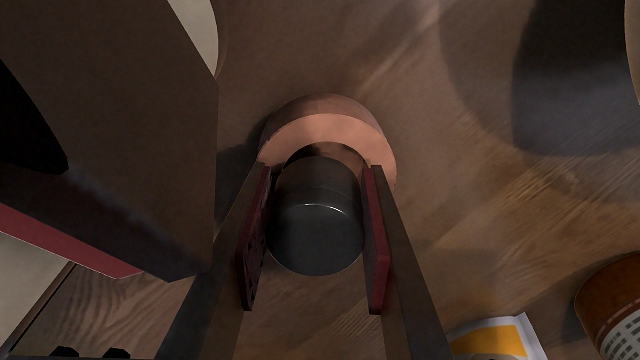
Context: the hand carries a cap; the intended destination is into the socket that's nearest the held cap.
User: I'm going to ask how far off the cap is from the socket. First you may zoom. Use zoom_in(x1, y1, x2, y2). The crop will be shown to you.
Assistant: zoom_in(200, 80, 400, 280)
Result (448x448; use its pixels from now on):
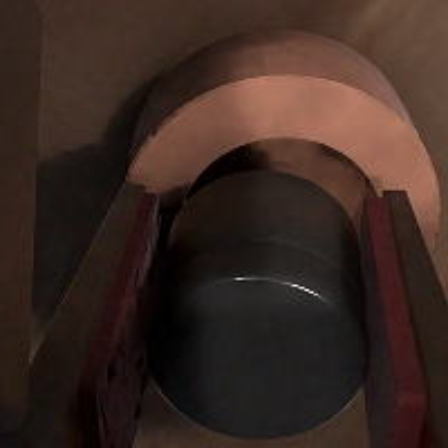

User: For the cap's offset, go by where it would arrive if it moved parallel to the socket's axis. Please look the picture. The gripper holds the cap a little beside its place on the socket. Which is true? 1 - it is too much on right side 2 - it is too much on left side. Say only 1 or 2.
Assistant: 2

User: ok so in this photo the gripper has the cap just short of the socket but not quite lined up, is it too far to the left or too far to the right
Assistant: too far to the left

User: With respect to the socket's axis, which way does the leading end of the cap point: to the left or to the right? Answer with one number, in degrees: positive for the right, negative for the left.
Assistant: 4

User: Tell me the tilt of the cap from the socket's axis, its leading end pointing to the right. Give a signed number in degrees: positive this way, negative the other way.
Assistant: 4

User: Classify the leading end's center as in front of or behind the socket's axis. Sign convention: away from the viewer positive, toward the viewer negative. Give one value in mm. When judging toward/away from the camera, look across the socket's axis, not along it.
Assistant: 2.0

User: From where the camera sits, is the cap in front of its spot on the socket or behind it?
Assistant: behind
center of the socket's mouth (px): [281, 229]
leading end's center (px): [263, 255]
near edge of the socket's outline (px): [272, 138]
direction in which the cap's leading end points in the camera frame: [0.03, -0.52, 0.86]
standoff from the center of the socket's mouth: 4.2 mm
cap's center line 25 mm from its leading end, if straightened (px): [272, 360]
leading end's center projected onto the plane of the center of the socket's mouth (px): [262, 241]
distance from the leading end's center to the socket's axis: 3.8 mm
